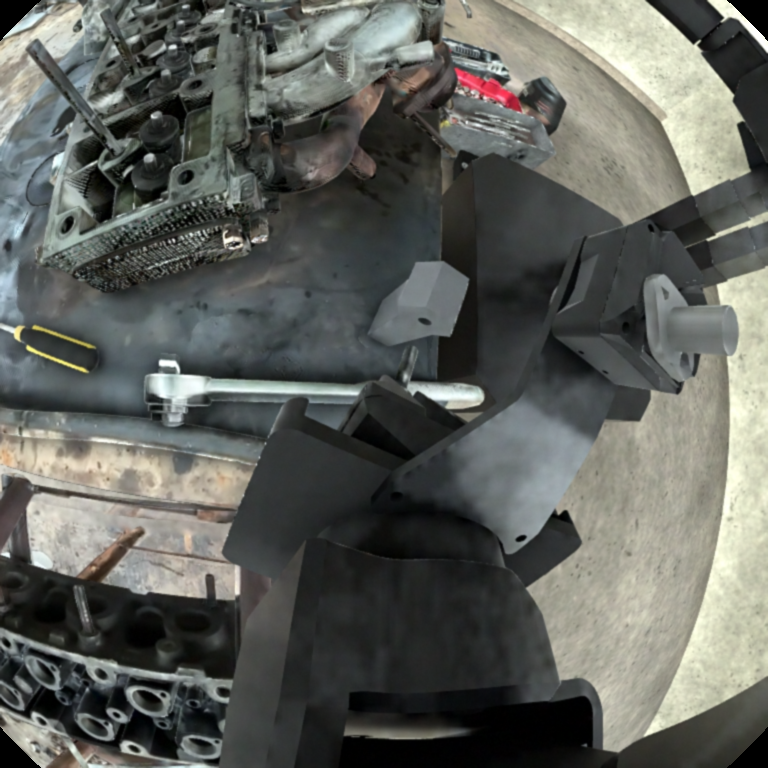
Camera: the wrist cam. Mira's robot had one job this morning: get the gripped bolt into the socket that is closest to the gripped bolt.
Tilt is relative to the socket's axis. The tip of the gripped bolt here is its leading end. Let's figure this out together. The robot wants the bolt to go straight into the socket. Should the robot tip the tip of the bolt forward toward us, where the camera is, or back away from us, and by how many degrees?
Forward toward us, 25 degrees.

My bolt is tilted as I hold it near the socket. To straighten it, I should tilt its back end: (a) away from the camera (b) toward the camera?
a

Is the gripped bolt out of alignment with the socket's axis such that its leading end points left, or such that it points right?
Left

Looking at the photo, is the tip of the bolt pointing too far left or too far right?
It's pointing too far left.

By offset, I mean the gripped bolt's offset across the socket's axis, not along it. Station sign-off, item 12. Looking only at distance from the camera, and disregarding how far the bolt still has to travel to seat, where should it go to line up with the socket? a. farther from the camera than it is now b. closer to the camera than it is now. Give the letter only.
b

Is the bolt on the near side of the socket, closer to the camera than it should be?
No
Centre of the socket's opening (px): (424, 321)
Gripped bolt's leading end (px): (411, 350)
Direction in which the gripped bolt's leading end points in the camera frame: [0.26, -0.75, 0.60]

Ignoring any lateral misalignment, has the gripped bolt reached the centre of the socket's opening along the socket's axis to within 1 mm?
No
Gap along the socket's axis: 18.5 mm
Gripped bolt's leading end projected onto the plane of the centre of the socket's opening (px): (422, 322)
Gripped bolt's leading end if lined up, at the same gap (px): (414, 349)
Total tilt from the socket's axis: 25°
